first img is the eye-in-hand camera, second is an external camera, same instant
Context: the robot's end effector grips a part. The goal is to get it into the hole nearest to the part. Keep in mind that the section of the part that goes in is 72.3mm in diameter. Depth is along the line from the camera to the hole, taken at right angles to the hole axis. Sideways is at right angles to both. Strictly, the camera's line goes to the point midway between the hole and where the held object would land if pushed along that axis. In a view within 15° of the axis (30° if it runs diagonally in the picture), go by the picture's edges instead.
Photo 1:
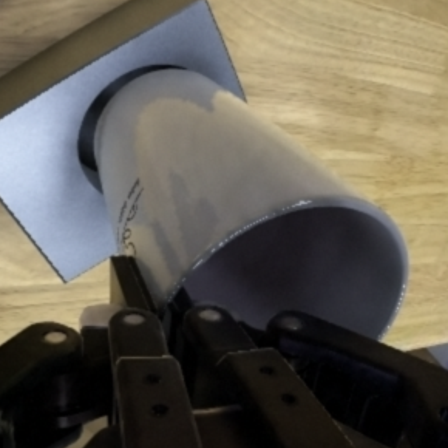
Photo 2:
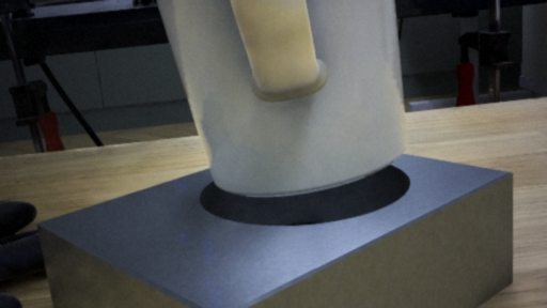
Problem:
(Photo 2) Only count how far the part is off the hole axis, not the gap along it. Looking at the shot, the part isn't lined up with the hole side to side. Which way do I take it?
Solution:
Left
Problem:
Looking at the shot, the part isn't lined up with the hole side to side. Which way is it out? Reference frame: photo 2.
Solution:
Right
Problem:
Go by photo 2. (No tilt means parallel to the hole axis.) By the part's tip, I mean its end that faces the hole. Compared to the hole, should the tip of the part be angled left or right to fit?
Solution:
Left.
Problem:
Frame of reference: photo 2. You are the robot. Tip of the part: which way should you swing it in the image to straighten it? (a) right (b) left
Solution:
b
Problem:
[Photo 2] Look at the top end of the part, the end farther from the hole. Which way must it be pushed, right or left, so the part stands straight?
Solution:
Right
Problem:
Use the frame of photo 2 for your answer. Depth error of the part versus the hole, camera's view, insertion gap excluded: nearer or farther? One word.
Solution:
farther
